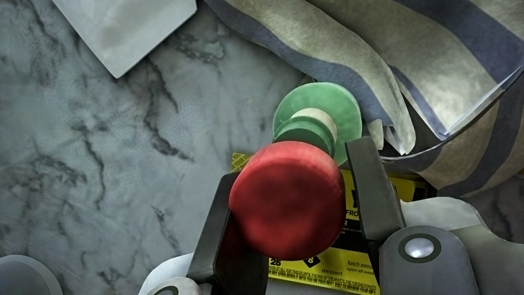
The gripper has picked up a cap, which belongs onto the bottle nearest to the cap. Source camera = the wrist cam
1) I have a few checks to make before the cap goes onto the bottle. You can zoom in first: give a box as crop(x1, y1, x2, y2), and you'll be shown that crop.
crop(200, 120, 370, 290)
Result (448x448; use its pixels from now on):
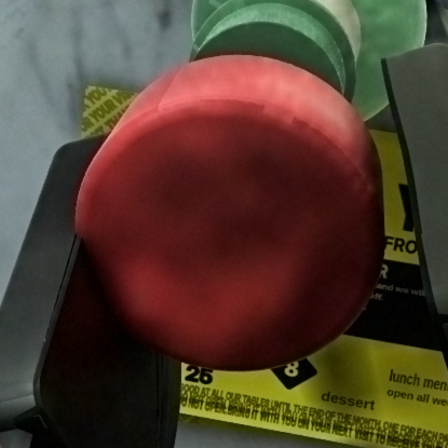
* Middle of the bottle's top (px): x=260, y=101
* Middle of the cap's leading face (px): x=241, y=182
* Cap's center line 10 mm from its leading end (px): x=229, y=229
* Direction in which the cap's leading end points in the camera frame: [0.18, -0.30, 0.94]

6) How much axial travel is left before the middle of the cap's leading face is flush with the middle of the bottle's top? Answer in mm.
Unclear from nearly end-on: about 31 to 46 mm. A look from the side would settle it.
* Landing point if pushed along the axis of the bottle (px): x=263, y=103

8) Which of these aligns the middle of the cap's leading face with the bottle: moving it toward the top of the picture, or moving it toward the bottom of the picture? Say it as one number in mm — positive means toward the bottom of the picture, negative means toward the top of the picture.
-0.2

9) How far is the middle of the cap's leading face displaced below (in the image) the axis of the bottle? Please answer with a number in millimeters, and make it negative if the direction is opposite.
0.2

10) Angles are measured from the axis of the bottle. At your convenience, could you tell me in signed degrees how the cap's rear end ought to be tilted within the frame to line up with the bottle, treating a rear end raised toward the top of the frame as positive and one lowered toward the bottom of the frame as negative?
+7°

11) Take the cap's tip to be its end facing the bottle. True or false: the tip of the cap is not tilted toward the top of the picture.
False
